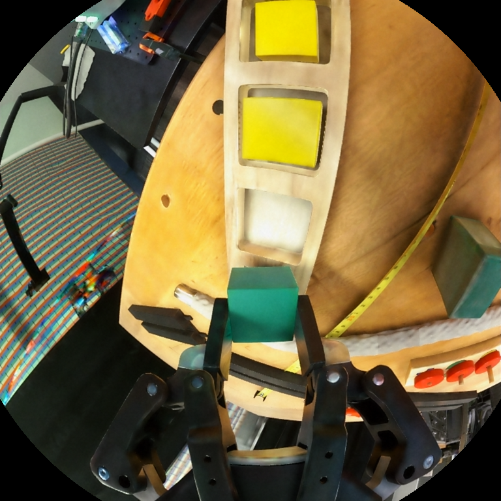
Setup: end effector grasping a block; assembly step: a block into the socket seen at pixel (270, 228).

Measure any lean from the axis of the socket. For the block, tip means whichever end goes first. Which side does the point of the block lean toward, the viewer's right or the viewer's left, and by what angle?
The viewer's left, 14°
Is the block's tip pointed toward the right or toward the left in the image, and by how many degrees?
Toward the left, 14°
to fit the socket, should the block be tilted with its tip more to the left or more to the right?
right
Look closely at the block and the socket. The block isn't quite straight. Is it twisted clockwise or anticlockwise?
anticlockwise
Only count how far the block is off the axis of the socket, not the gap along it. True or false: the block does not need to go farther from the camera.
True
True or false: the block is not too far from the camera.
False
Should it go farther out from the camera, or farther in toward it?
Farther in toward the camera, 33.0 mm.
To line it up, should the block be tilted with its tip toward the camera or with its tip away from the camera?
Tilt it 23° with its tip toward the camera.
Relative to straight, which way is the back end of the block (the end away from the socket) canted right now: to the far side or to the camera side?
Camera side
